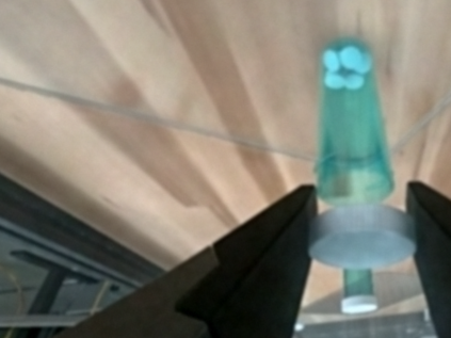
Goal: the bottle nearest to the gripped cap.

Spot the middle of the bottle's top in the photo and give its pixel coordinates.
(356, 191)
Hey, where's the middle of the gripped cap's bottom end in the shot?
(362, 226)
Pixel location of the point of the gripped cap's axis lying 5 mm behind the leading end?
(362, 246)
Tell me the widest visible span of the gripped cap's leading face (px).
104 px
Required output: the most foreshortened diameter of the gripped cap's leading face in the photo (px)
44 px
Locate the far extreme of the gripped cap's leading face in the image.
(363, 246)
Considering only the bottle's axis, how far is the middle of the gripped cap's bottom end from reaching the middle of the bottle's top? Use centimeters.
1.29 cm
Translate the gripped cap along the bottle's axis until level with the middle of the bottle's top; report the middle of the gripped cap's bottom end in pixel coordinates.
(358, 182)
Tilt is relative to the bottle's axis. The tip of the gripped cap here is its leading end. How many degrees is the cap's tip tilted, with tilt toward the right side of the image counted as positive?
3°
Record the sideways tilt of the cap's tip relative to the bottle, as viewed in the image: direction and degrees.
Right, 3°
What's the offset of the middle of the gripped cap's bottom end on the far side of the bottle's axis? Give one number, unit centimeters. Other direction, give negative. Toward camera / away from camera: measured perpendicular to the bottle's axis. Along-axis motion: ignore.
-0.48
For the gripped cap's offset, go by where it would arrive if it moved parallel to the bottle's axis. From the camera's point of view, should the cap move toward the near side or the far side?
Toward the far side.
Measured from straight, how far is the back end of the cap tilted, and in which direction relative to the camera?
2°, toward the camera
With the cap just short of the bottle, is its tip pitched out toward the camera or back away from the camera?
Back away from the camera
